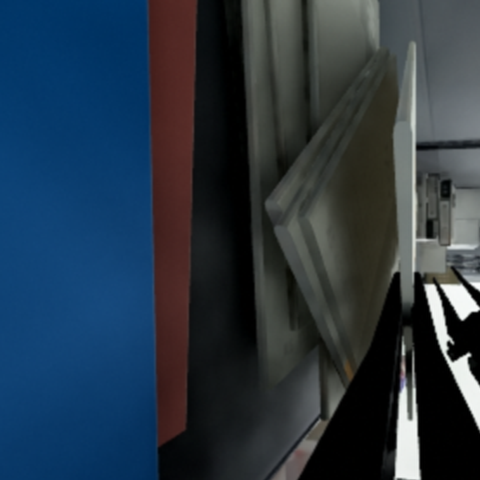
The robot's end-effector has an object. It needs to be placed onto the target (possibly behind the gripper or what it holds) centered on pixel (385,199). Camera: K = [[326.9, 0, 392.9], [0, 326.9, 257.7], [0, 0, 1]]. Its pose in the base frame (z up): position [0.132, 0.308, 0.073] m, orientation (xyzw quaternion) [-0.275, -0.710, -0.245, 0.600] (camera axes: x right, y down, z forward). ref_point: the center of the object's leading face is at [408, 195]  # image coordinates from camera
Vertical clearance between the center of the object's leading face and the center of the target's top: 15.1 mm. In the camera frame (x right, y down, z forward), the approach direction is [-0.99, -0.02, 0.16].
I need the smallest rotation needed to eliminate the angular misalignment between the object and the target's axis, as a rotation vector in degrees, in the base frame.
[2, 4, 0]
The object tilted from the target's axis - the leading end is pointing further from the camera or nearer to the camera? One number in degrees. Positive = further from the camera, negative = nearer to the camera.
-5
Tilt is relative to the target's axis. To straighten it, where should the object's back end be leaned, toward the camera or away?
It should be leaned toward the camera.
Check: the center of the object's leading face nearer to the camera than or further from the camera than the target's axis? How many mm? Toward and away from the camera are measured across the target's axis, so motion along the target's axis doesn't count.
Can't tell exactly from this view: probably between 8.0 mm nearer and 16.0 mm further. I'd look again from closer, or from another side.
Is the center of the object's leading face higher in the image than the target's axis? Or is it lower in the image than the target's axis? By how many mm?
1.8 mm higher
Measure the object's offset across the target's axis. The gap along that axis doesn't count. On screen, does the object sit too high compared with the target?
Yes
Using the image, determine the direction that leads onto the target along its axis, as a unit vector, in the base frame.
[0.00, 0.00, -1.00]
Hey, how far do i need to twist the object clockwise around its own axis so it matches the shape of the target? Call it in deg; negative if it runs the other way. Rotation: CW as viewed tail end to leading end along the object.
-5
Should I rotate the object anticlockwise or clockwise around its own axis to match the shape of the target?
anticlockwise
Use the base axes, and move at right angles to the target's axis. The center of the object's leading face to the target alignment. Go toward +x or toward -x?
-x
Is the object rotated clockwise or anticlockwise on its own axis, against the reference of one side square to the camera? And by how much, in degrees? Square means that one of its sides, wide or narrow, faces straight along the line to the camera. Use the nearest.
27 degrees anticlockwise
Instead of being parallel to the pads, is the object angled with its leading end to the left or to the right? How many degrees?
Hard to tell from this view: probably between 111 degrees left and 59 degrees left. I'd look again from closer, or from another side.
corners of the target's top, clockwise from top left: [396, 52], [407, 193], [369, 400], [308, 218]
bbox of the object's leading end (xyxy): [392, 41, 412, 420]
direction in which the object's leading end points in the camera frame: [-1.00, 0.01, 0.08]
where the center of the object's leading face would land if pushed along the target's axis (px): [383, 196]
